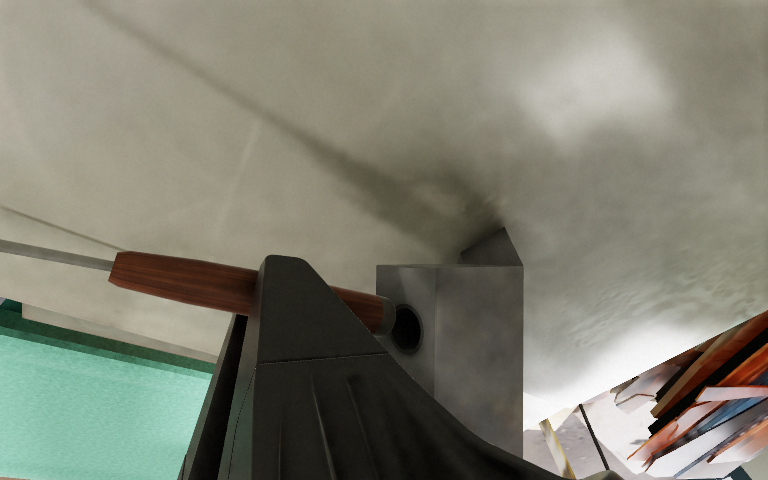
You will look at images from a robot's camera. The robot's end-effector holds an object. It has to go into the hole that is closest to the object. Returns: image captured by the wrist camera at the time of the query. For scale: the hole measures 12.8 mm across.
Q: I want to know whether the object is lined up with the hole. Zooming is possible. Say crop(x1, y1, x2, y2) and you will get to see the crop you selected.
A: crop(350, 260, 470, 380)
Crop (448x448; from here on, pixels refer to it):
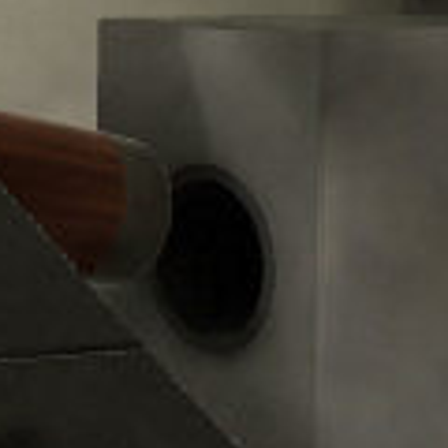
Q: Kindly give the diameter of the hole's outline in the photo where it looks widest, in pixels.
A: 161
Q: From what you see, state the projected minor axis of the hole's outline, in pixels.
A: 107
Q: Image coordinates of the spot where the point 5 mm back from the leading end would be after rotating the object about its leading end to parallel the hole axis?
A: (89, 222)
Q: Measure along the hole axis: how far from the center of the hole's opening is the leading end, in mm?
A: 4.2 mm
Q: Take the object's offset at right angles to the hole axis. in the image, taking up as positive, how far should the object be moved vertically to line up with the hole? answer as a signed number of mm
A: -4.1 mm
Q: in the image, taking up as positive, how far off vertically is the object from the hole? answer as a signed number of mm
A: +4.1 mm
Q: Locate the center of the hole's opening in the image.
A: (206, 258)
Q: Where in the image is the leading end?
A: (136, 216)
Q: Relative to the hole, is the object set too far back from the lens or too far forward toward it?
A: Too far back from the lens, 3.0 mm.
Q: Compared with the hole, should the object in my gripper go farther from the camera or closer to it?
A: It should go closer to the camera.
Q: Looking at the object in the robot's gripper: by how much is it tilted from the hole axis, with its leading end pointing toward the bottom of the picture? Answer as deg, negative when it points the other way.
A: 14.0
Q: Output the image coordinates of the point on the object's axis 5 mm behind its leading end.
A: (87, 206)
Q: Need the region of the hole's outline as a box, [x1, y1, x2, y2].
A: [154, 178, 263, 339]
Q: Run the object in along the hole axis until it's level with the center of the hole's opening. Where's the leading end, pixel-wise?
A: (174, 211)
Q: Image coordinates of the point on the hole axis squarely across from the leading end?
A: (168, 264)
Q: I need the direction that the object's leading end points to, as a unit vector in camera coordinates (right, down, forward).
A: [0.78, 0.26, 0.56]
